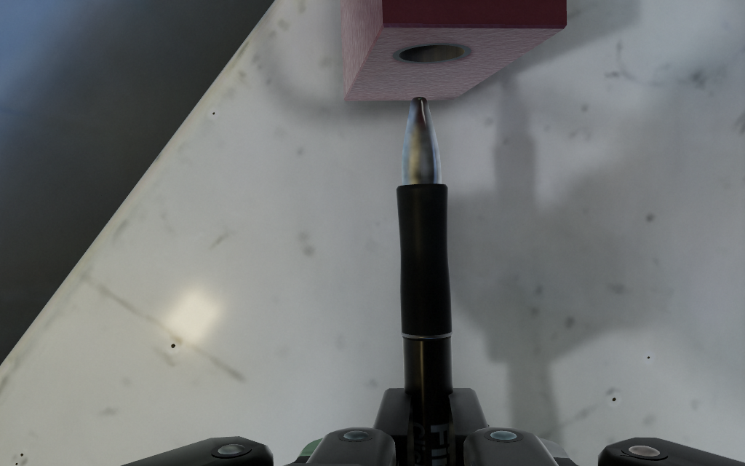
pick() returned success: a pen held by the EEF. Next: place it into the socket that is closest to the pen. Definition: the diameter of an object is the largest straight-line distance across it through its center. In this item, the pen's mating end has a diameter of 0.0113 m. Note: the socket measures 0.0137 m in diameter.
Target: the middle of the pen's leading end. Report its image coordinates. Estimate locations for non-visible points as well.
(418, 98)
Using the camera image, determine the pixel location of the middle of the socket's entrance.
(431, 54)
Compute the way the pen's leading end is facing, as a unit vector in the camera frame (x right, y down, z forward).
[-0.04, -1.00, -0.01]
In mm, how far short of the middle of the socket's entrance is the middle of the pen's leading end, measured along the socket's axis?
8 mm
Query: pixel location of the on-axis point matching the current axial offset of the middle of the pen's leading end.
(432, 93)
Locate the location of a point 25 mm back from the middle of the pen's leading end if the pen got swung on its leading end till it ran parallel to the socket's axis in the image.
(422, 212)
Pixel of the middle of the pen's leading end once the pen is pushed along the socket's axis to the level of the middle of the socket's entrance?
(417, 59)
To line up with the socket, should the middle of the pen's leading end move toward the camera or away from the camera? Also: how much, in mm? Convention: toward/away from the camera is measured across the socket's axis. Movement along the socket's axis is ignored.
4 mm toward
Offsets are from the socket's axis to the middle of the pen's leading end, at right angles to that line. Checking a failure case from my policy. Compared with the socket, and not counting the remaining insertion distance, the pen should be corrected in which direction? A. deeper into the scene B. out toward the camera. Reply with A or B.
B
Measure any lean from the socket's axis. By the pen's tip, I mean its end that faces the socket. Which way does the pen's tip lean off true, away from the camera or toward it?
Away
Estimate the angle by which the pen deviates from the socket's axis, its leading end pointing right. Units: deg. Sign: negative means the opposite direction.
-1
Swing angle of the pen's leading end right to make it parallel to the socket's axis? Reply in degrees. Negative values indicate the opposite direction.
+1
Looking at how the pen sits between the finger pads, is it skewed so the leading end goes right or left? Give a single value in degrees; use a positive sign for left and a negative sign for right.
+1
